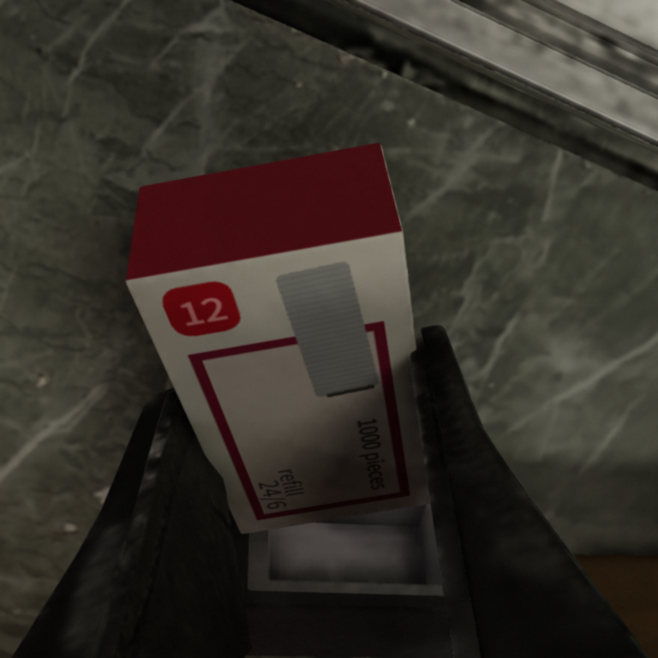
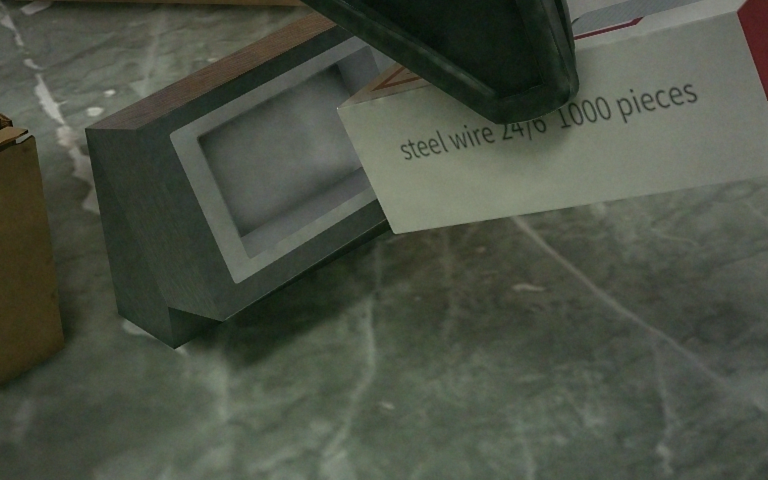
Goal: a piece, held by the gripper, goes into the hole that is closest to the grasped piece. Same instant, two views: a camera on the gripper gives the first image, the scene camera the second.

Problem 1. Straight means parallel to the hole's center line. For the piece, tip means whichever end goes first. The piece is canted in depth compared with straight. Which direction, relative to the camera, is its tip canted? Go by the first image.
Away from the camera

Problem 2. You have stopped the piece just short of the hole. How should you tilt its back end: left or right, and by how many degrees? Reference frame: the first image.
Right, 16°

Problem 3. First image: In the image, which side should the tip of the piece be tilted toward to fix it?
Left

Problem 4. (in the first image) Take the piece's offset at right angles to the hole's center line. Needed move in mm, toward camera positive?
-4.1 mm

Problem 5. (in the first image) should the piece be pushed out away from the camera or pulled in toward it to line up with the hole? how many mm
pushed out away from the camera, 4.1 mm

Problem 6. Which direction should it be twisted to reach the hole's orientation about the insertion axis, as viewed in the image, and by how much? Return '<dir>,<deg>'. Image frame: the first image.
clockwise,2

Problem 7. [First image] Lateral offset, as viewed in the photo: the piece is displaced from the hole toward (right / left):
Left

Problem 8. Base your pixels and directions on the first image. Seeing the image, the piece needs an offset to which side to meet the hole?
The right

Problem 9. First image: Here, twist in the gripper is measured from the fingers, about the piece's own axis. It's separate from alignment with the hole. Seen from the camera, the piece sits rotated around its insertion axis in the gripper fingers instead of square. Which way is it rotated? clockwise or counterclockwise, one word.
counterclockwise

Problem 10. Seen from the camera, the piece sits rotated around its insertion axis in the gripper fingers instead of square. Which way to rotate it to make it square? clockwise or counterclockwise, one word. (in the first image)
clockwise

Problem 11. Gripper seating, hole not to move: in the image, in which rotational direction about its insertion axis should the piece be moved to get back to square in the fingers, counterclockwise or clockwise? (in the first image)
Clockwise
